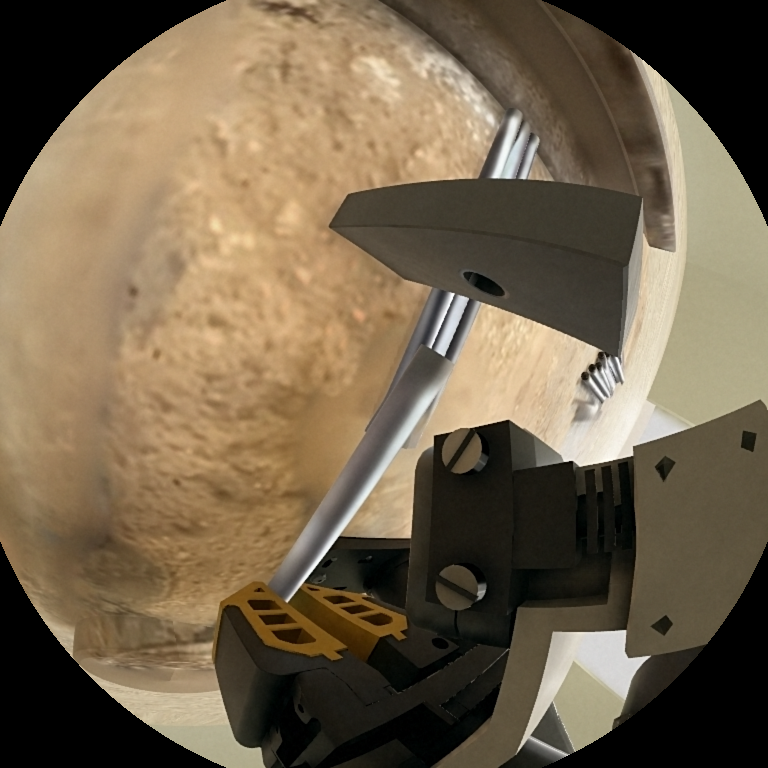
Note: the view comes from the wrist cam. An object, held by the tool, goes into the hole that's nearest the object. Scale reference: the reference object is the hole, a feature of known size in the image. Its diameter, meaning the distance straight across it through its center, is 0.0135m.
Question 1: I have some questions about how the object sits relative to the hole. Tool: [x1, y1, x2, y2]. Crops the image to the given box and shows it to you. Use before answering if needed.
[280, 250, 580, 550]
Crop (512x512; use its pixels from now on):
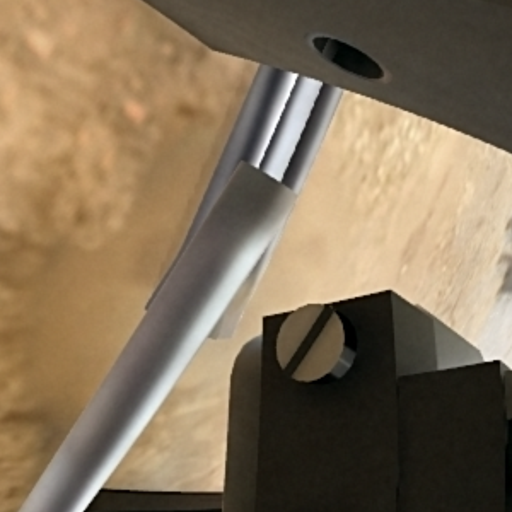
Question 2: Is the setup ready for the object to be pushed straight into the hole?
Not yet. Swing the object's tail end 4° to the right and 3° away from the viewer, pivoting on its leading end. Shift the object 2 mm to the right. Then guide it straight in.
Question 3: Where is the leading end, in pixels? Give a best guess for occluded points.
[269, 178]
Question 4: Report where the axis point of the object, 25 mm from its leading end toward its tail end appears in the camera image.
[190, 302]
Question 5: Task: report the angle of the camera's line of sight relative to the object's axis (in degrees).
86
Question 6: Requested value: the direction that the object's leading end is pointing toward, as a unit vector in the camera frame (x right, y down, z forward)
[0.52, -0.84, -0.12]
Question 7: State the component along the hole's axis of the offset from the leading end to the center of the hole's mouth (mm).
25
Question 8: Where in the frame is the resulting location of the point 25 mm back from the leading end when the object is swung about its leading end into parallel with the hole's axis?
[200, 306]
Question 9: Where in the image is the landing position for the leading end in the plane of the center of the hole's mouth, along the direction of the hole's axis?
[335, 50]
